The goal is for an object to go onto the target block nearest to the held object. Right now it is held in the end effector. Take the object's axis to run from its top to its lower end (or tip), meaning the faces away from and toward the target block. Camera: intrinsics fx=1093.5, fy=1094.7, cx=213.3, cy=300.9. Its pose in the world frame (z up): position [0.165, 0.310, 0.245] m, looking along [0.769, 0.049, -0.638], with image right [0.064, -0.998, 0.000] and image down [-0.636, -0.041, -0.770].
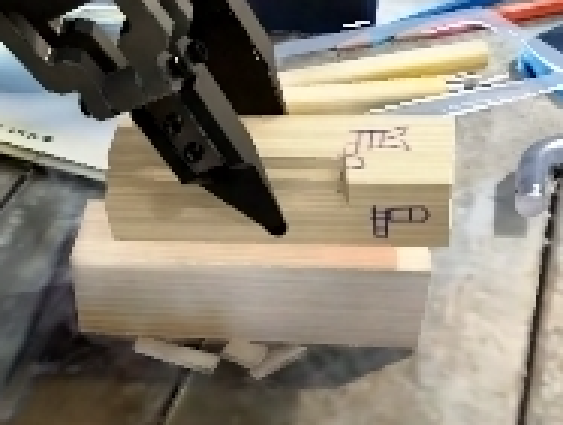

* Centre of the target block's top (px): (251, 233)
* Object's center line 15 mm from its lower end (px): (277, 172)
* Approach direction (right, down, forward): [0.00, 0.77, 0.64]
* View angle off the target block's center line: 54 deg
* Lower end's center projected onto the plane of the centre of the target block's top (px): (281, 236)
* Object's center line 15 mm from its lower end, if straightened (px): (284, 168)

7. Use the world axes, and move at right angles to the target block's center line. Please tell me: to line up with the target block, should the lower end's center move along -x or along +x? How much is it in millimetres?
0.8 mm +x

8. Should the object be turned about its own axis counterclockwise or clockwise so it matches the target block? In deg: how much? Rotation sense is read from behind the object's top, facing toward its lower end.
7 deg counterclockwise

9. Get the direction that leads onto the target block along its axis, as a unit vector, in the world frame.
[0.00, 0.00, -1.00]

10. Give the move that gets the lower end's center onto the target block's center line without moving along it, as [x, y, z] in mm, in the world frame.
[0.8, 9.3, 0.0]

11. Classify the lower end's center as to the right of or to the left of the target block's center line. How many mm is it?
9.3 mm right

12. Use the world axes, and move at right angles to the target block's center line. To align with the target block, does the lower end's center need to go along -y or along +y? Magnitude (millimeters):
9.3 mm +y

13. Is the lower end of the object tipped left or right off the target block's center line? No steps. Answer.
Right

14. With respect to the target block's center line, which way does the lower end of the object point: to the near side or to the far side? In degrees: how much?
7 deg to the far side

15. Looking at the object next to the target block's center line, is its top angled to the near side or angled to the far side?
Near side

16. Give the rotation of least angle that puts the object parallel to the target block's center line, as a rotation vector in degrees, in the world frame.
[8, 7, 0]
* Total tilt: 10 deg
